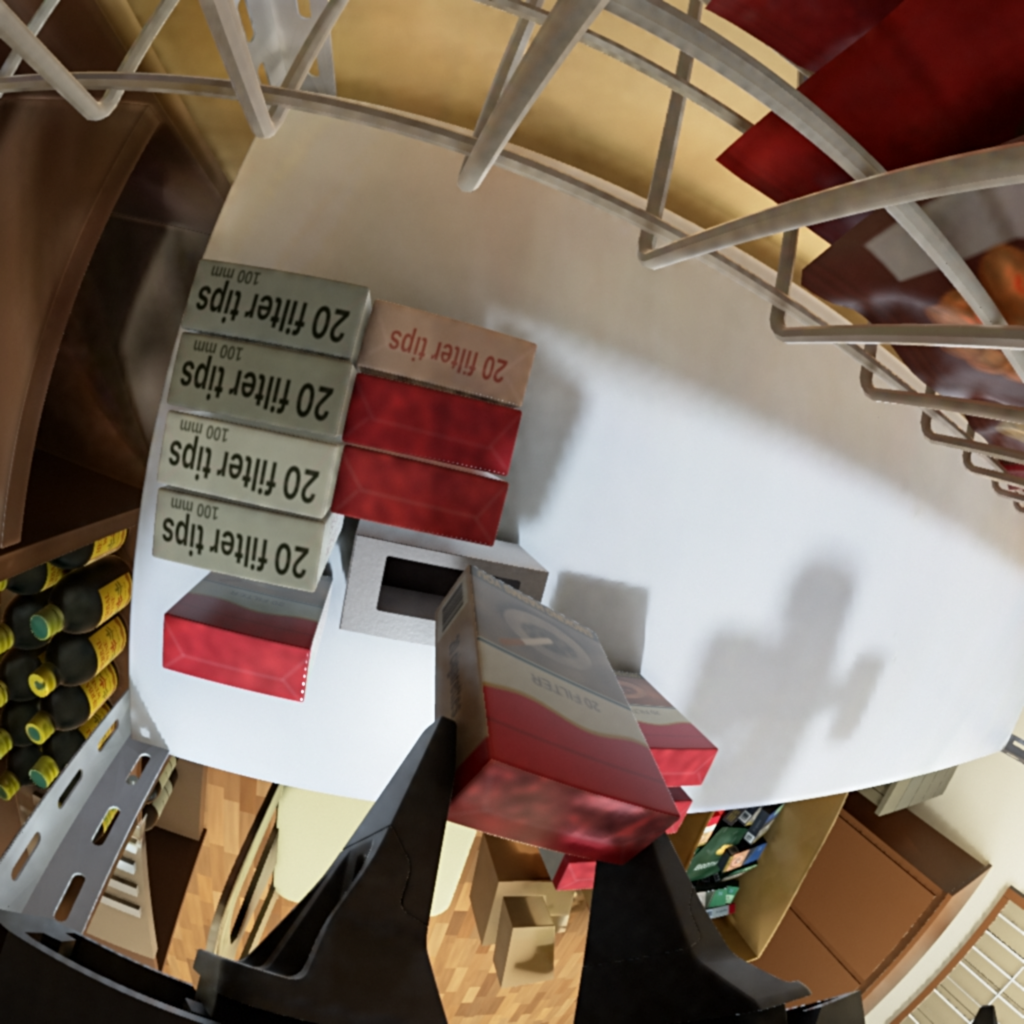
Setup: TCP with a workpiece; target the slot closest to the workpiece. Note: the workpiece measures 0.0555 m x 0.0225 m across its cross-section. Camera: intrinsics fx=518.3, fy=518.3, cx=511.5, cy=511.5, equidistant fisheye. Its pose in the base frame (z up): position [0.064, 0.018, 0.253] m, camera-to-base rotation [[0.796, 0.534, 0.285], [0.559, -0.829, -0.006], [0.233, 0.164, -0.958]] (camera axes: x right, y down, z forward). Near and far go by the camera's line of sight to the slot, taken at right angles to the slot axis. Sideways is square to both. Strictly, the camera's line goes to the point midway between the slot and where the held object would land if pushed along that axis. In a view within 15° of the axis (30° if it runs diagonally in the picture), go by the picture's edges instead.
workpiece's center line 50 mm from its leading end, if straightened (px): (562, 689)
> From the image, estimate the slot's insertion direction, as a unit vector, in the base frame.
[0.00, 0.00, -1.00]
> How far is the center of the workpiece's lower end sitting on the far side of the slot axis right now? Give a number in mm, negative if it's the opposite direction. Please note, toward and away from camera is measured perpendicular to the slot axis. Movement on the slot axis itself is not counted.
9
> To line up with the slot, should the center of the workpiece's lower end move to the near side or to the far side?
near side
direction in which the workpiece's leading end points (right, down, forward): [-0.12, -0.34, 0.93]
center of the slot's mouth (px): (449, 596)
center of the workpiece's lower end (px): (517, 623)
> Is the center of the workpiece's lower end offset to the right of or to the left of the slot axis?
right
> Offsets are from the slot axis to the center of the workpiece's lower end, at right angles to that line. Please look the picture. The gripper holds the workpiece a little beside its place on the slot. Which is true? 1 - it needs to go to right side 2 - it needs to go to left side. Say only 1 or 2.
2
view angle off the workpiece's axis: 33 degrees
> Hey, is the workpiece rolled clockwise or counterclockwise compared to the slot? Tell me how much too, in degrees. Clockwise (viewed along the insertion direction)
clockwise, 18 degrees
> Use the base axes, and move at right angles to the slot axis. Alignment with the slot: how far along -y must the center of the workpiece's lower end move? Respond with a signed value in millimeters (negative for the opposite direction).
11
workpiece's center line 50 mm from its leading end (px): (541, 716)
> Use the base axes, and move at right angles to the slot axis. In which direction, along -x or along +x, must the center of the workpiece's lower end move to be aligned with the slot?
-x
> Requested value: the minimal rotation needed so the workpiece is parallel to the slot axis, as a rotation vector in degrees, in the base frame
[-12, 0, 0]
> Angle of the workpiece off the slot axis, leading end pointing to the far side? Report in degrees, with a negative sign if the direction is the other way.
-7
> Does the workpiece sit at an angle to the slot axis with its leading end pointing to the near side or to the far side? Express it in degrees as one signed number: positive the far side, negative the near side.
-7
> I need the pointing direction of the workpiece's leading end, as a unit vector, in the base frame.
[-0.01, 0.21, -0.98]
